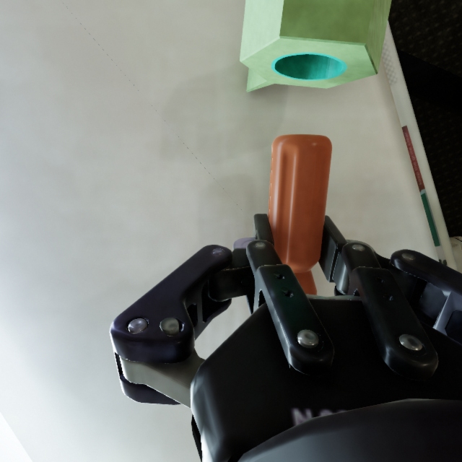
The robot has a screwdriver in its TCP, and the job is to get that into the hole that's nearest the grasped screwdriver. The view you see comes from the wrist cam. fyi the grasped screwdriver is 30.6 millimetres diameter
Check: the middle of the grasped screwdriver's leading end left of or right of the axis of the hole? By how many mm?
Right, 1.9 mm
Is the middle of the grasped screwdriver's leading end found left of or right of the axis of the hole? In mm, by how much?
Right, 1.9 mm
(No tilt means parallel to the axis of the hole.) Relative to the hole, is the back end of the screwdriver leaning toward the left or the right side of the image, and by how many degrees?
Toward the right side, 4.0 degrees
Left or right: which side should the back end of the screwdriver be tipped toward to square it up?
Left
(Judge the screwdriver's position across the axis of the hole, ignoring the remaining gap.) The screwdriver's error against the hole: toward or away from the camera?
Away
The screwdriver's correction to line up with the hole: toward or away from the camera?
Toward
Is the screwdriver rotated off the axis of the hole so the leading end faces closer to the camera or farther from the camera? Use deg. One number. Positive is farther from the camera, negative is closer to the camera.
-3.2
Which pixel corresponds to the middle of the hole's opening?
(307, 68)
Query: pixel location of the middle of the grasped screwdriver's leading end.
(301, 136)
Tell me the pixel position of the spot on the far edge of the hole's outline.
(306, 79)
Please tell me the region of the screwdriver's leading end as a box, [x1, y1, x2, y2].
[275, 133, 329, 138]
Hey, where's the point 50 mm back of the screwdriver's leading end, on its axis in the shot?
(294, 231)
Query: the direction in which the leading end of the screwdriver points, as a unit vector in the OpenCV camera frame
[0.03, -0.97, -0.23]
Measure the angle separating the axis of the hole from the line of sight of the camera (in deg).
71.1°
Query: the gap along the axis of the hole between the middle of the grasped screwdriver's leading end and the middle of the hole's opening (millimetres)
30.3 mm
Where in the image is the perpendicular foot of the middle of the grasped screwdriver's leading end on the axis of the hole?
(298, 134)
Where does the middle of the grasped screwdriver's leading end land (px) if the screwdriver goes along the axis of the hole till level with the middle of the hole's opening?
(311, 72)
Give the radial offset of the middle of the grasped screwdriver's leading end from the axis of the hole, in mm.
5.3 mm
